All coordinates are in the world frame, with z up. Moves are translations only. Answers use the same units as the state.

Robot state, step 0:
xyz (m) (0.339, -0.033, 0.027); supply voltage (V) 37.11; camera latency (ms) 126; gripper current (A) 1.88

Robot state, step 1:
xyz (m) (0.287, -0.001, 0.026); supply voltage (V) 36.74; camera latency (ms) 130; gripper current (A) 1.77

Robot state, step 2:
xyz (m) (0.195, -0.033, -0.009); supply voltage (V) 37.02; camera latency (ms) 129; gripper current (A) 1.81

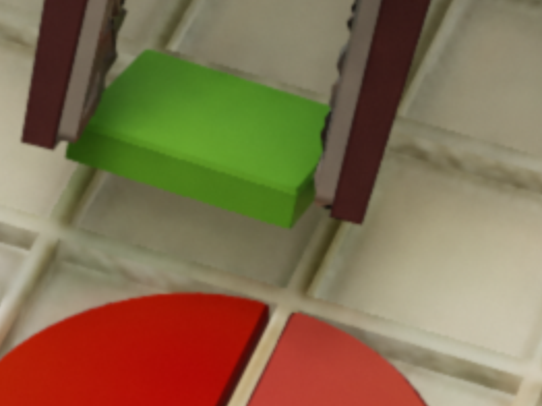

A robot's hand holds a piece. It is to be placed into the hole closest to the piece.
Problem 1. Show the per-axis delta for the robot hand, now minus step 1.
(-0.092, -0.032, -0.035)
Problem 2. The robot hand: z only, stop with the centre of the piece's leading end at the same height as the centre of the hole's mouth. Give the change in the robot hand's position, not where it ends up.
(0.000, 0.000, -0.009)
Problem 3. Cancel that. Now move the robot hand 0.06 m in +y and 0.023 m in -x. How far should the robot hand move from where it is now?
(-0.023, 0.060, 0.000)
